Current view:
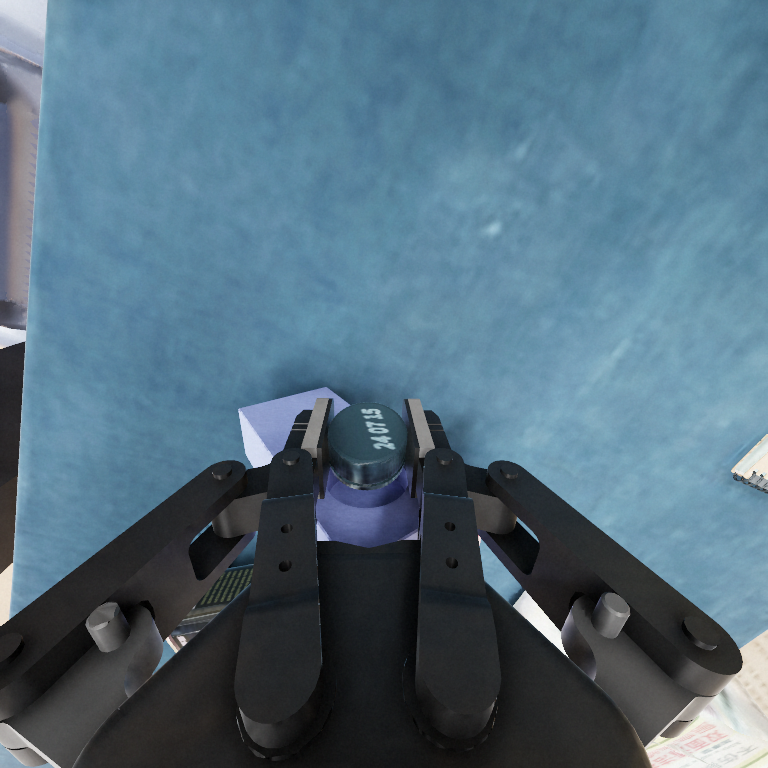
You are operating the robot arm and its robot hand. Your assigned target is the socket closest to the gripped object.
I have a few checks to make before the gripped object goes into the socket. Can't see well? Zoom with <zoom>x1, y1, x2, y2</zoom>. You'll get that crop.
<zoom>290, 370, 460, 540</zoom>
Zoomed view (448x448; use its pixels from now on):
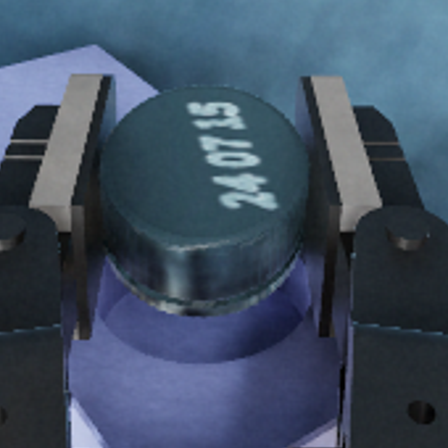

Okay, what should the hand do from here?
Swing the gripped object's back end 21° to the far side, pivoting on its leading end. Move the gripped object 1.6 mm to the near side. Then push it straight in.

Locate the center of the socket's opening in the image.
(204, 284)

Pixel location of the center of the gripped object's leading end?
(203, 226)

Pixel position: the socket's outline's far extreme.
(205, 219)

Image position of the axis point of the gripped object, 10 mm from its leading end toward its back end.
(205, 188)

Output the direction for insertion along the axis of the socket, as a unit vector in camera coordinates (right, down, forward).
[-0.03, 0.91, 0.41]

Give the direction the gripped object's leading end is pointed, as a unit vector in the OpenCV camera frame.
[-0.06, 0.70, 0.71]

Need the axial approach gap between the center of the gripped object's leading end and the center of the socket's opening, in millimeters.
10.1

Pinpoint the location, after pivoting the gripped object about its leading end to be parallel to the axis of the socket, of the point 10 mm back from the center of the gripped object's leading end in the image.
(204, 171)
